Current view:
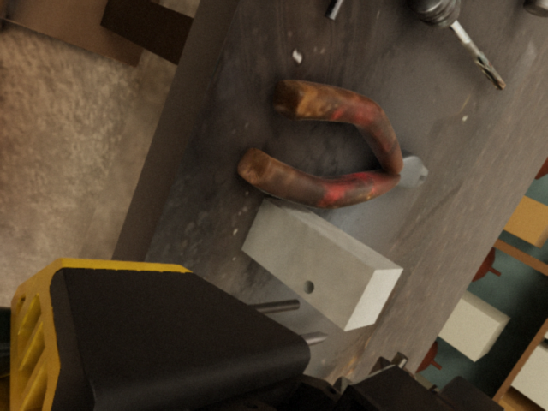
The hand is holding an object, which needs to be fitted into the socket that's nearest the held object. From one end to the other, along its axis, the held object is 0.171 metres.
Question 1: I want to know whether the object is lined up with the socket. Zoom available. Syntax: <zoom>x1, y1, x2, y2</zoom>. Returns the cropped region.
<zoom>250, 260, 350, 360</zoom>
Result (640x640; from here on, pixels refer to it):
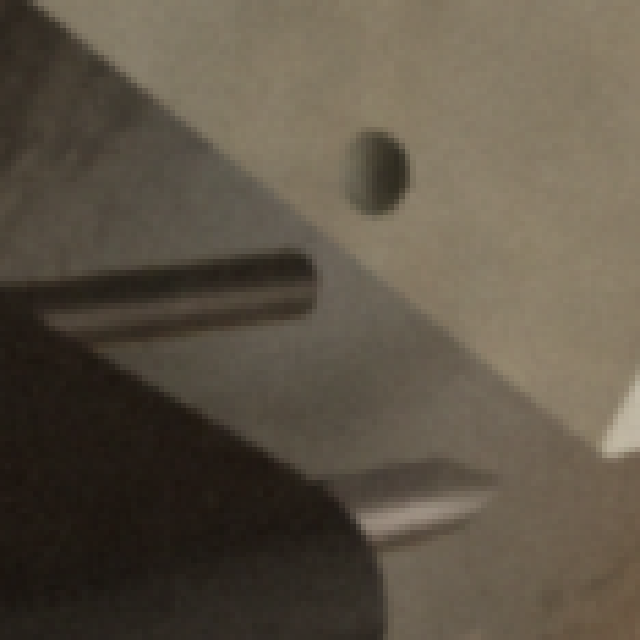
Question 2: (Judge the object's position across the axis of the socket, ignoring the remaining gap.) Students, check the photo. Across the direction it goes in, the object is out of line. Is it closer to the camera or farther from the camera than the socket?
Farther
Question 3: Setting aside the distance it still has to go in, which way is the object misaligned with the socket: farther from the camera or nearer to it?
Farther
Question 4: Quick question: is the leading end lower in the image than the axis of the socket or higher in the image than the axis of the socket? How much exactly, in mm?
lower, 7.1 mm
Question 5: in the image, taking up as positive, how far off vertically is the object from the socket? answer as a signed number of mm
-7.1 mm
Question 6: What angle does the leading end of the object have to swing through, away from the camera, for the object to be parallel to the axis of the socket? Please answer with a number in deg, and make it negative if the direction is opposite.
0
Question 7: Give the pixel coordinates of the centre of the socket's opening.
(374, 173)
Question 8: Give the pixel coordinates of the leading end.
(296, 284)
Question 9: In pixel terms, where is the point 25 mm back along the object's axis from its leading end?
(70, 305)
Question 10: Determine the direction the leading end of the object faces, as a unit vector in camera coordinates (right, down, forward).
[0.62, 0.12, 0.78]
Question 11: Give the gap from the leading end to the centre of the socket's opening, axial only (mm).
8.8 mm
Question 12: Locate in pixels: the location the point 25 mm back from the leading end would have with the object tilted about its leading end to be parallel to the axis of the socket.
(72, 315)
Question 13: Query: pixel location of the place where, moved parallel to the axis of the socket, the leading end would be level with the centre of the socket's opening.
(365, 274)
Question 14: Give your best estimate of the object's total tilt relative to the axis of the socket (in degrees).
1°
